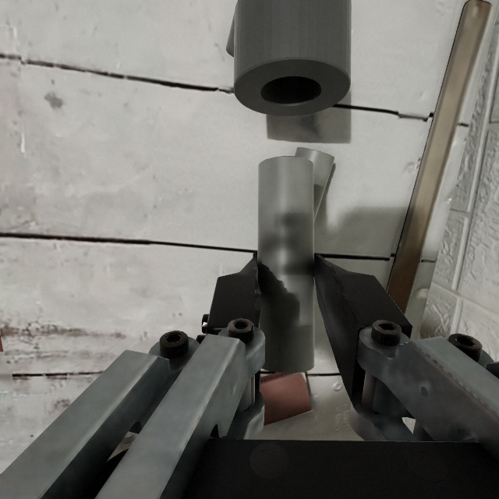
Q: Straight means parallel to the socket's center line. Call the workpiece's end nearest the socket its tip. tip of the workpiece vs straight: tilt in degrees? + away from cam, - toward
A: +3°

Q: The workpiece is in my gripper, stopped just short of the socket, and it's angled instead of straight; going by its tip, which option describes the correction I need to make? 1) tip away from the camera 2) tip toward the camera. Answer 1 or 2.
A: 2

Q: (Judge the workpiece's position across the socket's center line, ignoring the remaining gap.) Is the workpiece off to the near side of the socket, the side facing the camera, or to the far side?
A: far

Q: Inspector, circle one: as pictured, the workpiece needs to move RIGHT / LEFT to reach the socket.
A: Right

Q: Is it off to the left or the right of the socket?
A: left

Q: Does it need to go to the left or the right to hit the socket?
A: right
